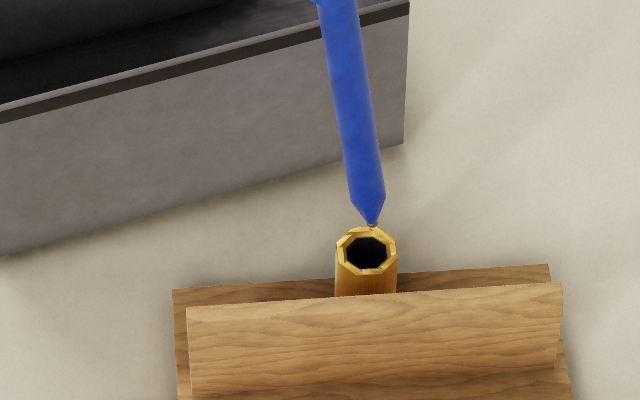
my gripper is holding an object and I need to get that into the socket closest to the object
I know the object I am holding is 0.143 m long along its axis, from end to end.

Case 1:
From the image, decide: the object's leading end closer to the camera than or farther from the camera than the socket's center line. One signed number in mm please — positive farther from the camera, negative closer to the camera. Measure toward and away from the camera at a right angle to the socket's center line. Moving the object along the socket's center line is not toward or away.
6.7

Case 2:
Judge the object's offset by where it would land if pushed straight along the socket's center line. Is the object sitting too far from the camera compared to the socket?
Yes

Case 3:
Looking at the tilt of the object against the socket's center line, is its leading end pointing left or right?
Right

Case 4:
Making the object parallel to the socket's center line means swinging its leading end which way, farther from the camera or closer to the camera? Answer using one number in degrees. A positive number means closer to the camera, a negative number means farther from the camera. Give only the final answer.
0

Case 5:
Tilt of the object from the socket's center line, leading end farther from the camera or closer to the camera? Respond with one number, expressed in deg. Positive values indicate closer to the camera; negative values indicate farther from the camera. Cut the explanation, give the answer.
0

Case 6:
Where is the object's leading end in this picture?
[373, 225]

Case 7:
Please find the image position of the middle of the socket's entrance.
[366, 250]

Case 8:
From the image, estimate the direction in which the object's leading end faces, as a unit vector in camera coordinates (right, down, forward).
[0.12, 0.61, 0.78]

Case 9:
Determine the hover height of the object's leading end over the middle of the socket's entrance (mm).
3.0

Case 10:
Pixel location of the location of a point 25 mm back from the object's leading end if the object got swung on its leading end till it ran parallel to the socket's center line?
[374, 170]
